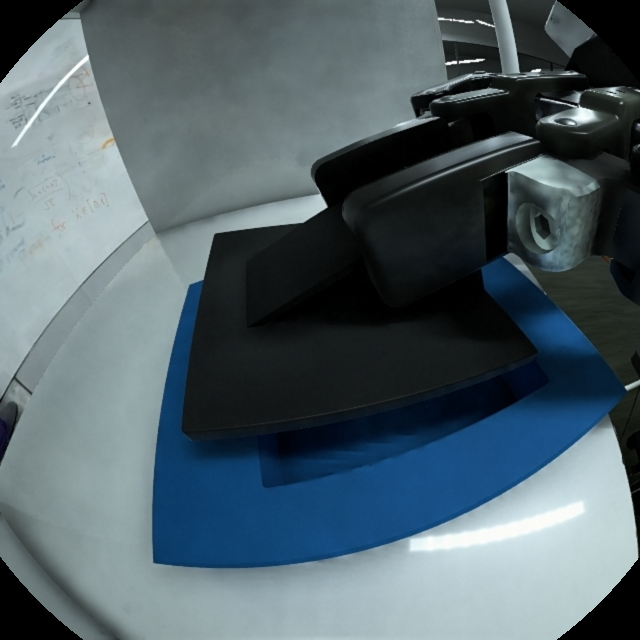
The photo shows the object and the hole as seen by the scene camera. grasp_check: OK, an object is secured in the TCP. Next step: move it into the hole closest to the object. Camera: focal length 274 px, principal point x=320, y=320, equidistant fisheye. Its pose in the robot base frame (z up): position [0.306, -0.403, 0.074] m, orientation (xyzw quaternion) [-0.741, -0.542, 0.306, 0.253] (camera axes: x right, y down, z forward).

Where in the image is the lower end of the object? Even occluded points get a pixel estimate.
x=344, y=289
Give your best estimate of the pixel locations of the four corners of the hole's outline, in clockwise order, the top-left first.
x=250, y=290, x=428, y=243, x=550, y=381, x=262, y=488
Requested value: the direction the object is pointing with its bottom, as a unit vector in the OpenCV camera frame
[0.00, 0.72, 0.69]
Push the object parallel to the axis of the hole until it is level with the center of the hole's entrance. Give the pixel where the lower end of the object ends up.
x=350, y=325
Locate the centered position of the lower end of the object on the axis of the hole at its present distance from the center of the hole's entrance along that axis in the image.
x=375, y=290
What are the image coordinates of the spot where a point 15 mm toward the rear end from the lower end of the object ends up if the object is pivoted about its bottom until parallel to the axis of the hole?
x=335, y=233
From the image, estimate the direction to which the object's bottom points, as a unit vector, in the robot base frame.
[-0.03, -0.17, -0.98]
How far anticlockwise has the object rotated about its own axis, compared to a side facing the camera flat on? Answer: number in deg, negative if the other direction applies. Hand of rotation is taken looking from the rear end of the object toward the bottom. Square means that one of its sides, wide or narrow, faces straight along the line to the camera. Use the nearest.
18.1
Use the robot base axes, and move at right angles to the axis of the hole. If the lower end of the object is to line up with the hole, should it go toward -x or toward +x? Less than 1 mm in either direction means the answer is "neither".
+x
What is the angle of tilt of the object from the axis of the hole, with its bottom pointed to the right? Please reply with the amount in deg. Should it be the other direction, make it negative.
-10.1
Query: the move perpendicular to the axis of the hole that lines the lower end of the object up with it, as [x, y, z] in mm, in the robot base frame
[3.7, 6.4, 0.0]
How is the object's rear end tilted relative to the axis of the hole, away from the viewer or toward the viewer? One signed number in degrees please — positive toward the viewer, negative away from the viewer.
-1.0
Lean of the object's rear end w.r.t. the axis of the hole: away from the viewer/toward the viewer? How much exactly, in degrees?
Away, 1.0 deg
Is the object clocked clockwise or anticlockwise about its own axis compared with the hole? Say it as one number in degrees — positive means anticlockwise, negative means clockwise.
0.1
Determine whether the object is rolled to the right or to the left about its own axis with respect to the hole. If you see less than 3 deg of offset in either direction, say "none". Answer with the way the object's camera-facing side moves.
none
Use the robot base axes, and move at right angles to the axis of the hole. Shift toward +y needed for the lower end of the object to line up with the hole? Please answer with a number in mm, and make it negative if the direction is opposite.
6
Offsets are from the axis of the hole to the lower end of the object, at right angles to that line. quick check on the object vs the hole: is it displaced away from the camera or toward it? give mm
away from the camera, 2 mm
